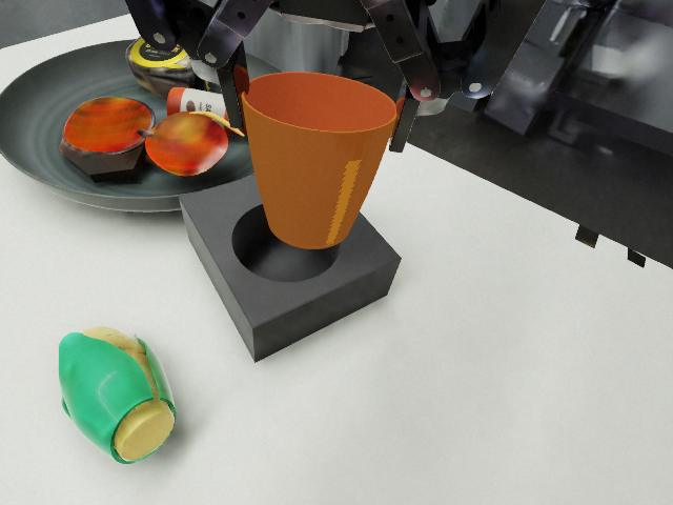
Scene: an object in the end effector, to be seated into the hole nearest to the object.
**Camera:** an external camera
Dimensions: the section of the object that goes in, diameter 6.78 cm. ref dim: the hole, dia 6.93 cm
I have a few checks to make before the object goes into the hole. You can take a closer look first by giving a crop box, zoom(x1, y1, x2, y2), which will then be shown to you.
zoom(130, 0, 450, 320)
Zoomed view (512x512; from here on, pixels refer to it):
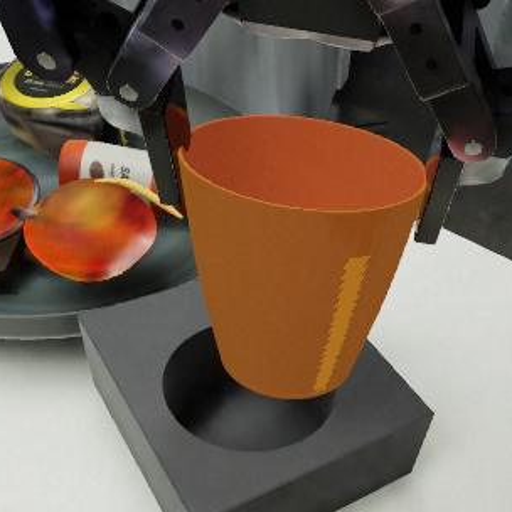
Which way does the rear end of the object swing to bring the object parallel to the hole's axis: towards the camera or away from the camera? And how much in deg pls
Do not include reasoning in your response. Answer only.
9° towards
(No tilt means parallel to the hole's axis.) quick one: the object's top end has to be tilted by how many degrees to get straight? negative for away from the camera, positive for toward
+9°
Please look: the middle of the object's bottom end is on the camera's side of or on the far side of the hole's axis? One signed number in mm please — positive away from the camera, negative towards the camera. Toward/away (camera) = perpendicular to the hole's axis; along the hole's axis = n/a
5
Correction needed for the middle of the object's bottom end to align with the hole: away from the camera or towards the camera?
towards
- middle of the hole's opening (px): (251, 380)
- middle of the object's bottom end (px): (286, 358)
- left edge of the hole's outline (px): (162, 373)
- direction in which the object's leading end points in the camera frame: [-0.12, 0.75, 0.65]
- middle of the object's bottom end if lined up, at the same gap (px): (252, 365)
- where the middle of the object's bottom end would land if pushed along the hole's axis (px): (285, 374)
